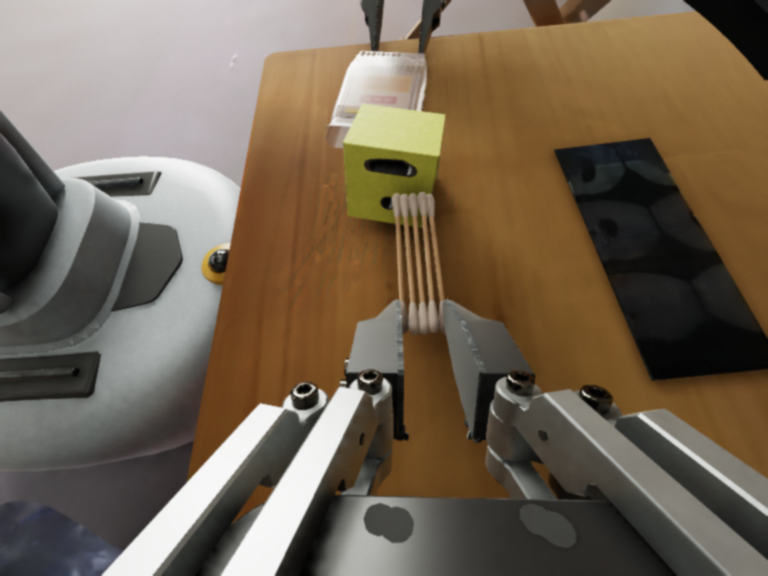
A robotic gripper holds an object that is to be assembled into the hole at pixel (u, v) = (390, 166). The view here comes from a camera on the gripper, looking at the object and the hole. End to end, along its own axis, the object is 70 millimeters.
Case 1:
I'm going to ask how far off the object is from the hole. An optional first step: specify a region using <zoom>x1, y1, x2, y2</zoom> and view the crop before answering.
<zoom>300, 130, 560, 390</zoom>
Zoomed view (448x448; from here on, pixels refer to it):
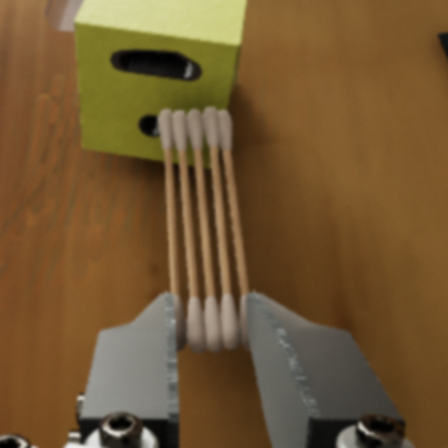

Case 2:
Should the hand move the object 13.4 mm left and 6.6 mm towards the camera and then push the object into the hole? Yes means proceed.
No. Swing the object's tail end 14.3 deg left and 11.8 deg towards the camera, pivoting on its leading end. Then make that move, and slide it straight in.
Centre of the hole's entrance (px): (156,62)
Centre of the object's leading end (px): (193,109)
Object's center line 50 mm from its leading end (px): (207,273)
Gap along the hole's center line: 6.6 mm
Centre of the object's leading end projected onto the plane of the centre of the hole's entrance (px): (196,94)
